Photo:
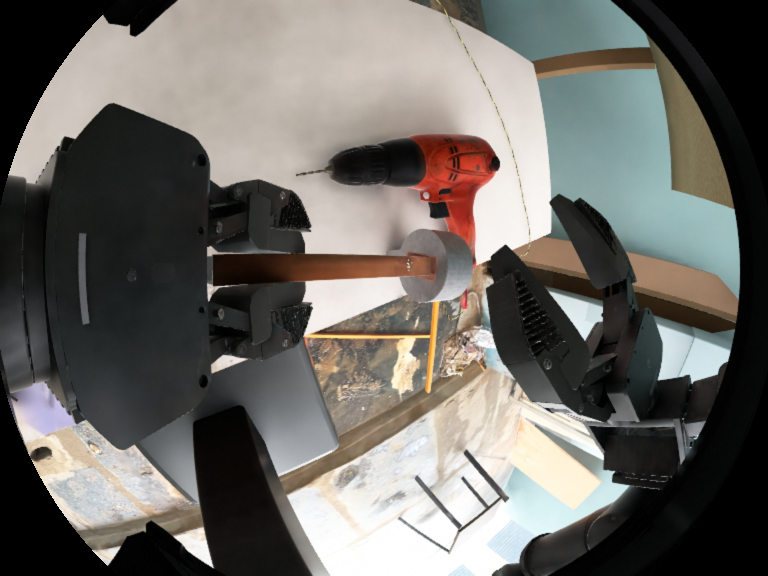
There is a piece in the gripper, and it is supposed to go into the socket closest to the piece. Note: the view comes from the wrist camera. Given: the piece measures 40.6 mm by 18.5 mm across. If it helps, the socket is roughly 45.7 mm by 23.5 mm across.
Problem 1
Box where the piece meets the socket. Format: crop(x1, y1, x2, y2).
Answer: crop(240, 160, 450, 370)
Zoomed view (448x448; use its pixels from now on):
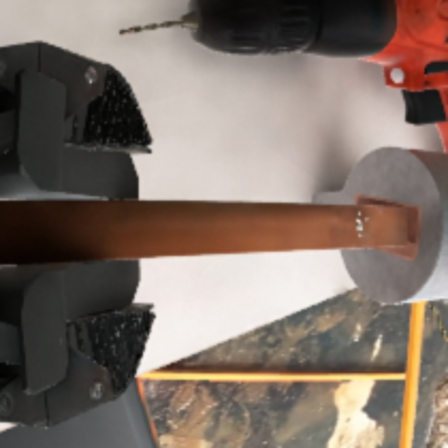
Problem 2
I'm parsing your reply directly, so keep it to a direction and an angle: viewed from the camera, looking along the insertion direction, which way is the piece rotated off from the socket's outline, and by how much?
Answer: counterclockwise 8°
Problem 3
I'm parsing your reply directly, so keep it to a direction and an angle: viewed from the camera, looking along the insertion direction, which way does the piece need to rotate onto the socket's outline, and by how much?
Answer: clockwise 8°
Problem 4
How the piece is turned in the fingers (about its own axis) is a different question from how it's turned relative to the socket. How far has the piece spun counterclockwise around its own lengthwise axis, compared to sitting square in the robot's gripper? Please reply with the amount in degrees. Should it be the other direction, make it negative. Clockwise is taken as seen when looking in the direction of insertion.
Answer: -2
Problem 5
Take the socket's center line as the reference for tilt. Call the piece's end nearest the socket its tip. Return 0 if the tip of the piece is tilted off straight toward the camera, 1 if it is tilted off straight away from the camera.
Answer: 1
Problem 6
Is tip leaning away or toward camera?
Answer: away
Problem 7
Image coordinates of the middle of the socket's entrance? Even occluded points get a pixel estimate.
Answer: [384, 225]
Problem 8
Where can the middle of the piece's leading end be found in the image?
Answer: [374, 225]
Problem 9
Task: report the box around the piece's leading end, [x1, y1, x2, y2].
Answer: [344, 206, 407, 246]
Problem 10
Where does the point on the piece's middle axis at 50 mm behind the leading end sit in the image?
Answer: [298, 225]
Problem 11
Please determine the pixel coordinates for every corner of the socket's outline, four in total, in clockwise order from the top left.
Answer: [357, 195], [419, 208], [413, 258], [353, 240]
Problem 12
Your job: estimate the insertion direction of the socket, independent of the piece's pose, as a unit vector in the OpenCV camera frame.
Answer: [0.83, -0.05, 0.56]
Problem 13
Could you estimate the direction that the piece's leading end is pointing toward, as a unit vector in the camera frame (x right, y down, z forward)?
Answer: [0.73, -0.06, 0.68]
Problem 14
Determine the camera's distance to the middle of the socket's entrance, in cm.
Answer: 28.6 cm
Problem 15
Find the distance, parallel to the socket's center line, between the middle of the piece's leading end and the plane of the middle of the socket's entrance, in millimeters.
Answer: 6.4 mm
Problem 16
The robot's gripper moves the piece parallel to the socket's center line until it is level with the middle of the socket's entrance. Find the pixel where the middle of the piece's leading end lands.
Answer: [384, 225]
